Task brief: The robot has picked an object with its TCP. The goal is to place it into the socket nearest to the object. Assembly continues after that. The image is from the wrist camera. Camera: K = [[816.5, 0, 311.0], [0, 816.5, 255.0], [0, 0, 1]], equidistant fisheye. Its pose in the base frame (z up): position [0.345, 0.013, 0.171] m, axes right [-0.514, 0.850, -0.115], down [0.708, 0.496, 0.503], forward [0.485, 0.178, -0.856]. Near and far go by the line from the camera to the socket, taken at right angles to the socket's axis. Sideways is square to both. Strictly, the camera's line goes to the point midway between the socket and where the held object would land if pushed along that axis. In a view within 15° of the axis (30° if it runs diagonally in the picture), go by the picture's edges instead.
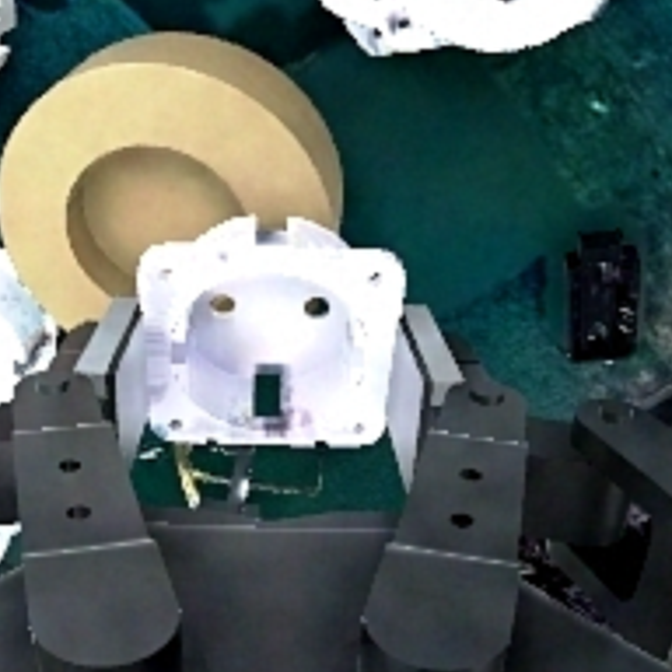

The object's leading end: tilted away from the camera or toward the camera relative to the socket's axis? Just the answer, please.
Away

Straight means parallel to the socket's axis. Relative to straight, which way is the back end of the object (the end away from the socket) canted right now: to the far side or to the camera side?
Camera side

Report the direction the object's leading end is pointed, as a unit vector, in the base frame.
[0.09, -0.12, -0.99]

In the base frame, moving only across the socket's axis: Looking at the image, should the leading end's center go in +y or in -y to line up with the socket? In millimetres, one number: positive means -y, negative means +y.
27.1

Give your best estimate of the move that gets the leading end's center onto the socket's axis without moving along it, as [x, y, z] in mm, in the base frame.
[6.5, -27.1, 0.0]

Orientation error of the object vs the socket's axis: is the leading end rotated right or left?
Left

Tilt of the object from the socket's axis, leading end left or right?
Left

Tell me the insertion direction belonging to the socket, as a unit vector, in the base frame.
[0.00, 0.00, -1.00]

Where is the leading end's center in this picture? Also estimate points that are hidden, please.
(269, 303)

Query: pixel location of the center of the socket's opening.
(155, 235)

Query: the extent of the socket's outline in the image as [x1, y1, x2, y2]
[65, 146, 251, 315]

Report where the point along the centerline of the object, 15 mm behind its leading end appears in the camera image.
(269, 346)

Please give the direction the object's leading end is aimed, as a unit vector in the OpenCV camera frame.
[-0.04, -0.50, 0.87]

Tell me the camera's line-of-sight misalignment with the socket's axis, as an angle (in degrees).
34°

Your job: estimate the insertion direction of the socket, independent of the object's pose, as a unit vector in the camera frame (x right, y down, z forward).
[0.11, -0.50, 0.86]

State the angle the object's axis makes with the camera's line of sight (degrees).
33°

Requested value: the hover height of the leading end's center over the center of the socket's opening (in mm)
10.4 mm

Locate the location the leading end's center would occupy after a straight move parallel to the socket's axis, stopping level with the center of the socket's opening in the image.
(277, 276)

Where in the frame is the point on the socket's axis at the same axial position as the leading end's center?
(141, 259)
